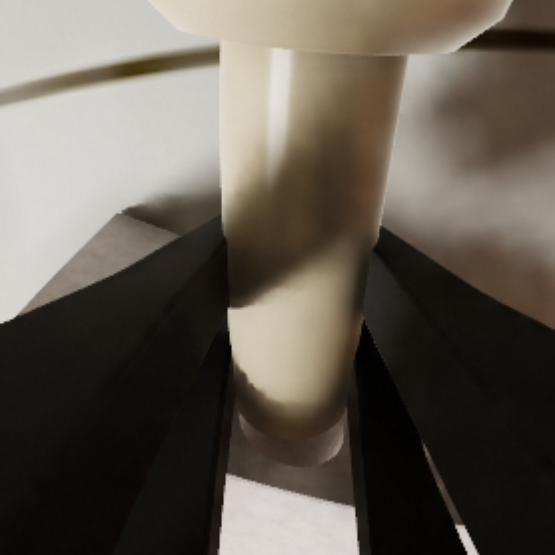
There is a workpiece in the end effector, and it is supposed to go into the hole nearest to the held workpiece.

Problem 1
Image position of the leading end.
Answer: (291, 399)
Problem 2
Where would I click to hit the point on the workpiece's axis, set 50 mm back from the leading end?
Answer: (314, 58)
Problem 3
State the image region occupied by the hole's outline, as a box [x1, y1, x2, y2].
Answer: [239, 381, 343, 466]
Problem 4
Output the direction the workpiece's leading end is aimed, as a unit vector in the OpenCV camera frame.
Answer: [-0.11, 0.87, 0.49]
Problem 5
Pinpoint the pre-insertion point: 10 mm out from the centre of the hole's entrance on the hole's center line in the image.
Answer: (308, 386)
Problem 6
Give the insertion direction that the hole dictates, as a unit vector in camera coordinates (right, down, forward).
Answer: [-0.34, 0.83, 0.44]
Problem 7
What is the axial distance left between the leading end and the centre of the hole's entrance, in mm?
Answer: 11.6 mm
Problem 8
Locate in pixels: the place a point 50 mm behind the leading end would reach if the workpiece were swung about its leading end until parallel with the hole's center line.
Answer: (427, 84)
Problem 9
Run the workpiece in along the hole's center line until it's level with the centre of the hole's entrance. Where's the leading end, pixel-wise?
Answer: (272, 440)
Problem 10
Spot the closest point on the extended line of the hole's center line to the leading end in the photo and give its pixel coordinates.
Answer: (311, 380)
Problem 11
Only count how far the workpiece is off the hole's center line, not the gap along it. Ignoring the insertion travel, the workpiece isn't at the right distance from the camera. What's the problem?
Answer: It's too close to the camera.
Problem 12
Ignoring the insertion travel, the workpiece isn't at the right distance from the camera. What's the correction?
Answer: Move it farther from the camera.
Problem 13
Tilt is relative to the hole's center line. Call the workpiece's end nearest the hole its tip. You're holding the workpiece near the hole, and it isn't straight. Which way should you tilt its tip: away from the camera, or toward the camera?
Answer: toward
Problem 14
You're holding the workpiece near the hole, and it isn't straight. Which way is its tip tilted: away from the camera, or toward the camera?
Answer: away
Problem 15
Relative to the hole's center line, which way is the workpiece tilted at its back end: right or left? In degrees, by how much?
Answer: left, 14°
